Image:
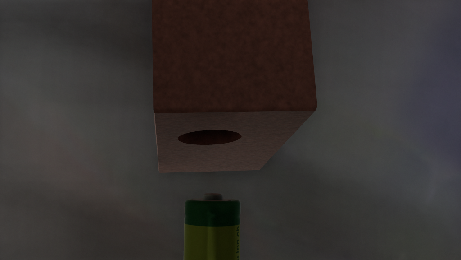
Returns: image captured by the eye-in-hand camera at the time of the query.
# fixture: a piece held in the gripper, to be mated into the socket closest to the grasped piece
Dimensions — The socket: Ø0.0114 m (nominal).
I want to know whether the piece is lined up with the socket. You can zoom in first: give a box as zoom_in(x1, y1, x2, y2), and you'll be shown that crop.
zoom_in(120, 90, 290, 260)
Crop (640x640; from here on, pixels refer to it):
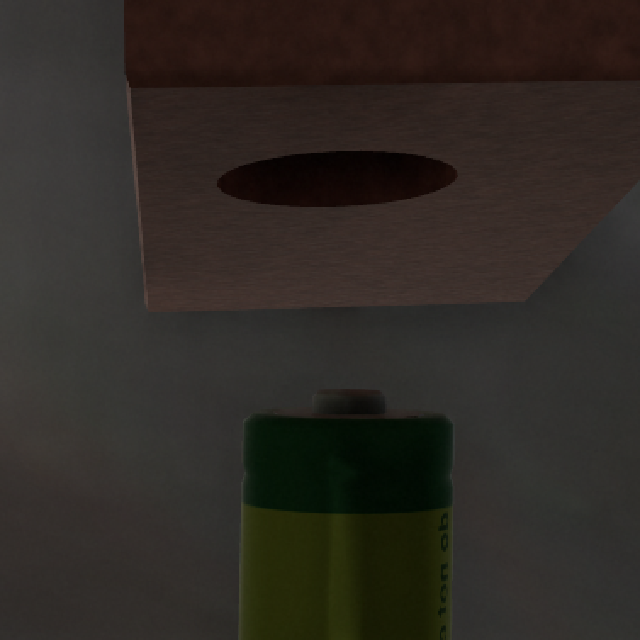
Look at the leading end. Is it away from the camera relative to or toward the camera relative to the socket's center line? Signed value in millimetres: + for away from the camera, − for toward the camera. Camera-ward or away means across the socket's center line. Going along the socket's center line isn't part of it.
4.8
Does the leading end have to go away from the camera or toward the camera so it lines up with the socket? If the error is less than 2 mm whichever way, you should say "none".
toward
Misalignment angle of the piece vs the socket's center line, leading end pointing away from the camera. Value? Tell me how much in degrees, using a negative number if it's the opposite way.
-11
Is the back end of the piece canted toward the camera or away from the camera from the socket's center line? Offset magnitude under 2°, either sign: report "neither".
away
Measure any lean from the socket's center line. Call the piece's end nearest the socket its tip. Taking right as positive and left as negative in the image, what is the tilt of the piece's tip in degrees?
3°
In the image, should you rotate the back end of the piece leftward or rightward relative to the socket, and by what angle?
Rightward, 3°
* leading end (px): (349, 390)
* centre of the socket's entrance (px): (337, 180)
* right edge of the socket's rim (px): (457, 175)
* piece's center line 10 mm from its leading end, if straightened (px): (358, 600)
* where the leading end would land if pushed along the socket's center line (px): (341, 202)
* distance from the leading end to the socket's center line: 4.8 mm
